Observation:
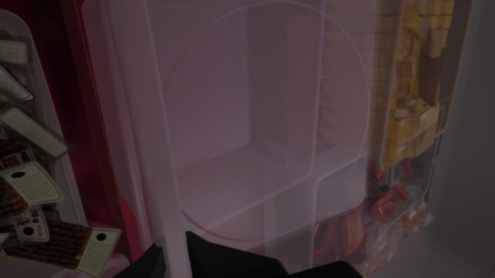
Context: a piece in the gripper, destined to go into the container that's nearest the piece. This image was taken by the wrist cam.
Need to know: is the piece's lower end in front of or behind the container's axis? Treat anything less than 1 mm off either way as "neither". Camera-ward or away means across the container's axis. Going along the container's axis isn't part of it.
In front
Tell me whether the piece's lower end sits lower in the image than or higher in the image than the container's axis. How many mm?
14 mm lower
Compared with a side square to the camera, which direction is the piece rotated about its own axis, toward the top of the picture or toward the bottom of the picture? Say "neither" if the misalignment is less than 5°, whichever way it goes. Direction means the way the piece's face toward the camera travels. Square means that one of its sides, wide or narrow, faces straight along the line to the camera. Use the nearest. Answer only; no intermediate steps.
Down
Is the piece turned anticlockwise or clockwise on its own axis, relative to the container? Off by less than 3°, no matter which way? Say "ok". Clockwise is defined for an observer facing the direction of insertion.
ok
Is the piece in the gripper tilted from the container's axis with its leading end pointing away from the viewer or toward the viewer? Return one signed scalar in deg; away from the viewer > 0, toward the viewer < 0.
13.6
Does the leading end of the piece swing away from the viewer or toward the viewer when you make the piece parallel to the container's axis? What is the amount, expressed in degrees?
13.6° toward
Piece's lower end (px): (280, 131)
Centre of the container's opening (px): (244, 108)
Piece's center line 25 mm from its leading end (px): (294, 138)
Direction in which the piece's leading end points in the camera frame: [-0.45, -0.26, 0.85]
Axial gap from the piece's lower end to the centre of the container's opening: 82 mm
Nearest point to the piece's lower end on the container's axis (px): (295, 122)
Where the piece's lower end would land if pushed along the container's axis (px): (230, 115)
